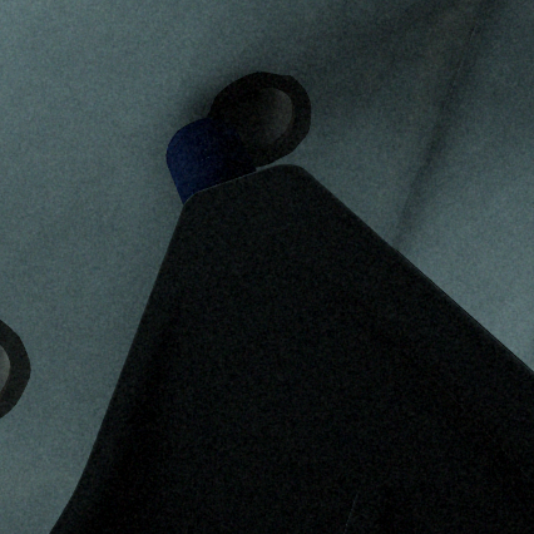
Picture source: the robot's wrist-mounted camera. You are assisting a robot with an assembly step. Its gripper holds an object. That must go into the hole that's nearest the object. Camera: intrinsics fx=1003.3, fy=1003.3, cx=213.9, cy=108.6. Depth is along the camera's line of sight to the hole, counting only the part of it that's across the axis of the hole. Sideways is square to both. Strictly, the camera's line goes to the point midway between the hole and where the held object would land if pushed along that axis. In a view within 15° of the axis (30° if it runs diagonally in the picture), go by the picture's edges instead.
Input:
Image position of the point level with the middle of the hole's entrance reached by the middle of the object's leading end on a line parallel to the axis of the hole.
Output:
(188, 123)
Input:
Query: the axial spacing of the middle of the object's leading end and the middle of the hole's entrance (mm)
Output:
5.1
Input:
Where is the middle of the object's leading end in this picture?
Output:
(202, 148)
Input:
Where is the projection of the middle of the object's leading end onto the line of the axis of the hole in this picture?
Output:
(274, 145)
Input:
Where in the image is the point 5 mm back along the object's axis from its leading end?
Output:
(213, 174)
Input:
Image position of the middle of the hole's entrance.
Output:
(258, 121)
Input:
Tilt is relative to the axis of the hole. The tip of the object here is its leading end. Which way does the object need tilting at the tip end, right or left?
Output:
Left
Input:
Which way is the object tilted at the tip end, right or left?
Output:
Right
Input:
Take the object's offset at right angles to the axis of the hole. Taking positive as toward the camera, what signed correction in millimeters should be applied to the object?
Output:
-4.8 mm
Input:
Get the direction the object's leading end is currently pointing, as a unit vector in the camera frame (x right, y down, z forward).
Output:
[-0.25, -0.52, 0.82]
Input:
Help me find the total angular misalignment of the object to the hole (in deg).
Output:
3
